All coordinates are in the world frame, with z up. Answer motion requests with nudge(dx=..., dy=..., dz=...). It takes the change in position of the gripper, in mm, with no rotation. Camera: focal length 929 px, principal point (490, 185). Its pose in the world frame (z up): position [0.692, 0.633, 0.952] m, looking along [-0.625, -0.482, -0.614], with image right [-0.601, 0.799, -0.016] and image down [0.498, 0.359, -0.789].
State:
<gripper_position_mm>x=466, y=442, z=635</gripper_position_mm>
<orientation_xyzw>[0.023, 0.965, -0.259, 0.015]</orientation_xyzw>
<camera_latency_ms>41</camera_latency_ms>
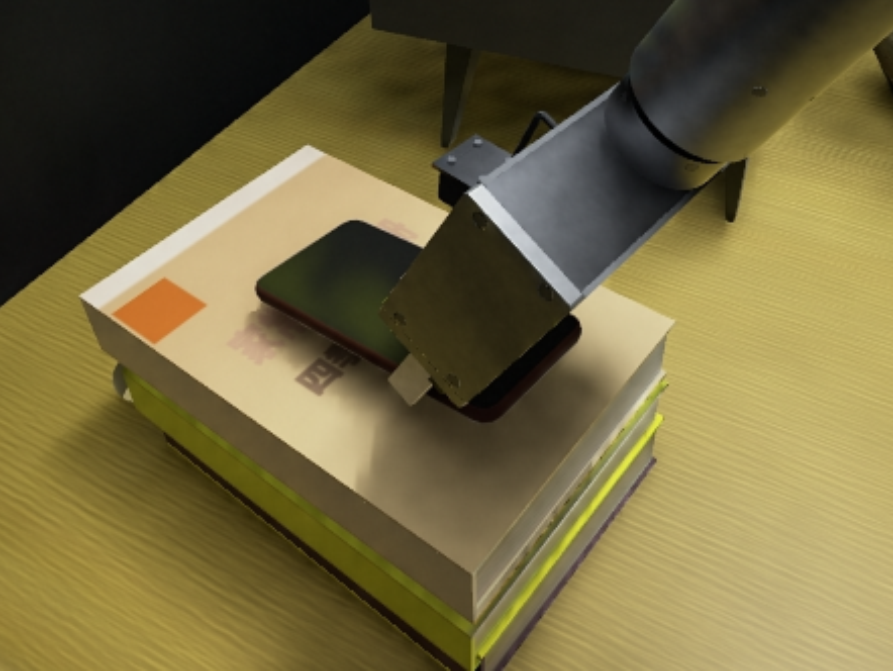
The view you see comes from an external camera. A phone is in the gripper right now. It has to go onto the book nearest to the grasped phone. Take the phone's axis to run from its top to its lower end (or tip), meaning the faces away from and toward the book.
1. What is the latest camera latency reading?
41 ms
